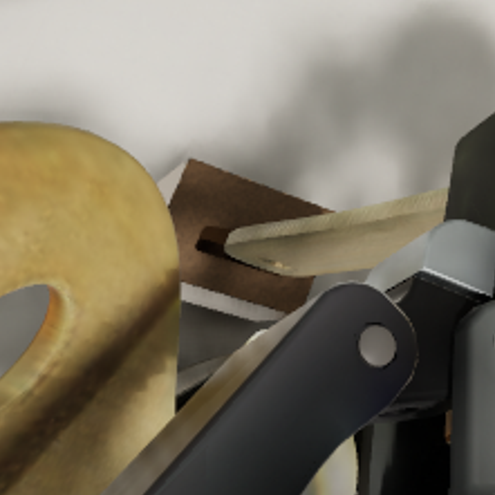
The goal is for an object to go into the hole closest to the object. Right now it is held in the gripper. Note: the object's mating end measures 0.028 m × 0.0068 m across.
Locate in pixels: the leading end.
(253, 256)
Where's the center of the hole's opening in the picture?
(244, 249)
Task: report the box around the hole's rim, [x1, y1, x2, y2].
[195, 226, 289, 275]
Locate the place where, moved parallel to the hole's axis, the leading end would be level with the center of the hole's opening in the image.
(236, 261)
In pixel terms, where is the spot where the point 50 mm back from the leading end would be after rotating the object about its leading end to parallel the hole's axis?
(303, 241)
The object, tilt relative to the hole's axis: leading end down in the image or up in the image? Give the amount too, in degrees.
0°
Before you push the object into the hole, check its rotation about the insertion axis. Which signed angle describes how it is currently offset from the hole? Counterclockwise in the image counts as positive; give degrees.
-3°
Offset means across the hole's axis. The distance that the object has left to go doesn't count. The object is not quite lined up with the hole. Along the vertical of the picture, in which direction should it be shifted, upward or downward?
Upward
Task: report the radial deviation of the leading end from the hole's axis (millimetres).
5.0 mm
